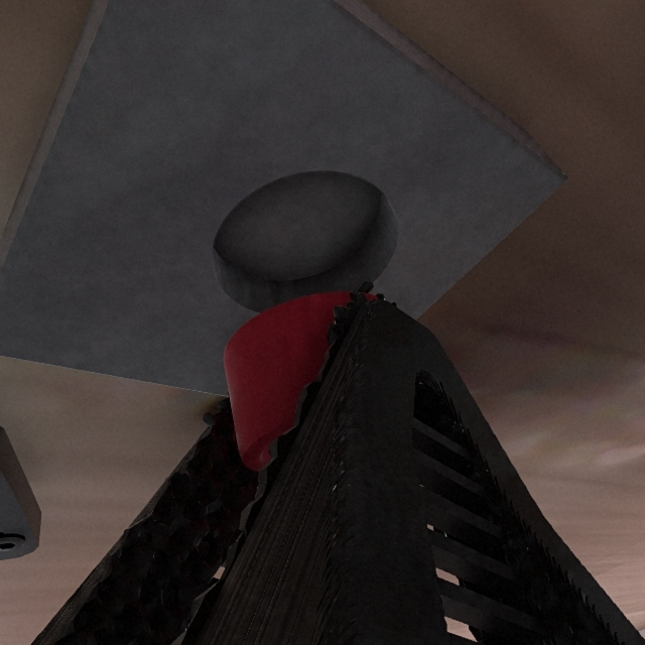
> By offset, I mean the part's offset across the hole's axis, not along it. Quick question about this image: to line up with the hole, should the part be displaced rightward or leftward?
It should be displaced rightward.
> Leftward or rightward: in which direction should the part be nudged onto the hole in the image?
Rightward
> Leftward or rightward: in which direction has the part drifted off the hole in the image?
Leftward
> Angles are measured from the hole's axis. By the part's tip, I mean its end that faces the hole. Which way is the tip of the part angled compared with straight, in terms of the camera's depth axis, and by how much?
Toward the camera, 10°
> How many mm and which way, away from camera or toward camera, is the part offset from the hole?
1.4 mm away from the camera.
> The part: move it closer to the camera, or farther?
Closer
